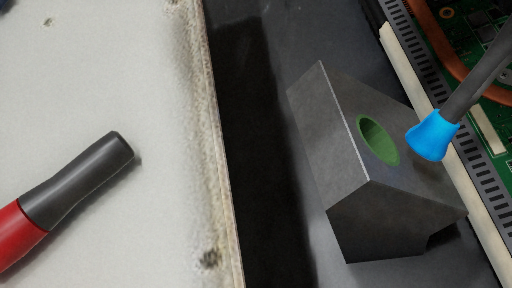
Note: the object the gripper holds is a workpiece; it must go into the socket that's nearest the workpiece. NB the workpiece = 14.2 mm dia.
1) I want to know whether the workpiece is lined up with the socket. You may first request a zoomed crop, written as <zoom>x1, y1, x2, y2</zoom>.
<zoom>272, 20, 512, 260</zoom>
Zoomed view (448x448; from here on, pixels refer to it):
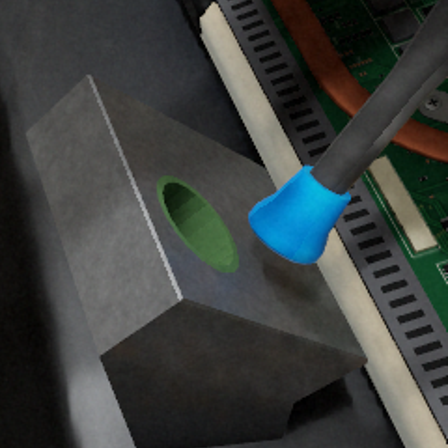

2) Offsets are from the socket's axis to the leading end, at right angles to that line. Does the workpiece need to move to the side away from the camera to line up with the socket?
No

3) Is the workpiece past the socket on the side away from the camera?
Yes

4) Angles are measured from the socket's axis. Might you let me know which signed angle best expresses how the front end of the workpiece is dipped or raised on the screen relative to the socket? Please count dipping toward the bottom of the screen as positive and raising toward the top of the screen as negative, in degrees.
+15°
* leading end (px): (279, 240)
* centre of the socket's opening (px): (198, 223)
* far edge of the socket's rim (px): (214, 213)
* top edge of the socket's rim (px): (167, 182)
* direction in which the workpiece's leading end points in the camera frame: [-0.44, 0.75, 0.50]
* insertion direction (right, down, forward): [-0.62, 0.56, 0.55]
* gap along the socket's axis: 0.8 cm
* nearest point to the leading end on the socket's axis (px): (234, 196)
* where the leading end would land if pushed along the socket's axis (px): (242, 265)
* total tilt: 15°
